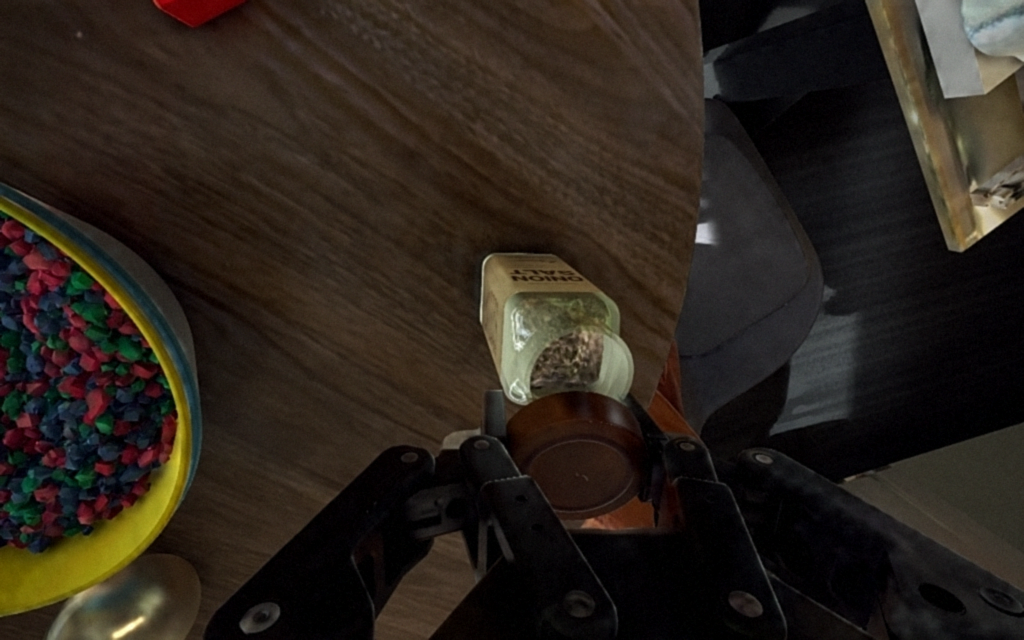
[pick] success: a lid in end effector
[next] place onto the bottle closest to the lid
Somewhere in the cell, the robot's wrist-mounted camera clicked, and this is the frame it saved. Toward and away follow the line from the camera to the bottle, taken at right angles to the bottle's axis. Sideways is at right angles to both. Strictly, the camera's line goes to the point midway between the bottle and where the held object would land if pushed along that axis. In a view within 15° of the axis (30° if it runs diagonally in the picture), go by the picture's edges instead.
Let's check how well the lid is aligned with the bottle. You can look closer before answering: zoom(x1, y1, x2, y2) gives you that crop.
zoom(400, 250, 720, 570)
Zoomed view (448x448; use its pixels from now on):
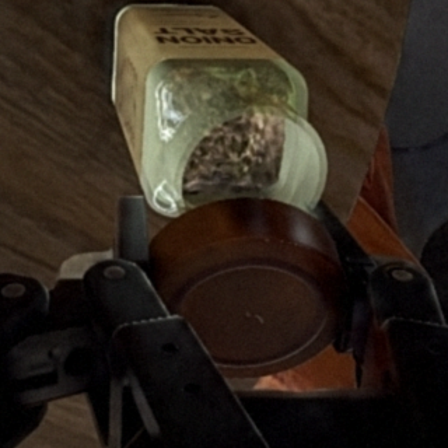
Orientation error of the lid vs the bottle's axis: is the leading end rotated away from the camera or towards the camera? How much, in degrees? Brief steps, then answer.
Leading end at (238, 272)
10 mm back along its center line: (245, 308)
If it were straight, that would be at (252, 300)
The difference has a component of 4.0 px away from the camera
At about 3.68 px/mm, that's 4.0 / 3.68 = 1.1 mm
Its tail end leans asin(1.1 / 10) = 6° that way, so its leading end points towards the camera
So: Towards, 6°
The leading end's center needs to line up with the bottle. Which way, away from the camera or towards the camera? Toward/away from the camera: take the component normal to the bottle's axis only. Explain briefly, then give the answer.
Leading end at (238, 272), bottle at (251, 180)
Gap along the axis ≈ 13.7 mm
Pushed straight on, it lands at (222, 239)
Its miss has a component of 36.2 px away from the camera
Scale that way ≈ 3.44 px/mm
Offset = 36.2 / 3.44 = 10.5 mm
So: Towards
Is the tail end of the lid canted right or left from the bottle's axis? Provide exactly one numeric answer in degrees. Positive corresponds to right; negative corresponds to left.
-12
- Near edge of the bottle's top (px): (216, 117)
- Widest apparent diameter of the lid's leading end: 198 px
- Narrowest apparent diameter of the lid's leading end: 138 px
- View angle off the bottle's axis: 33°
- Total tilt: 14°
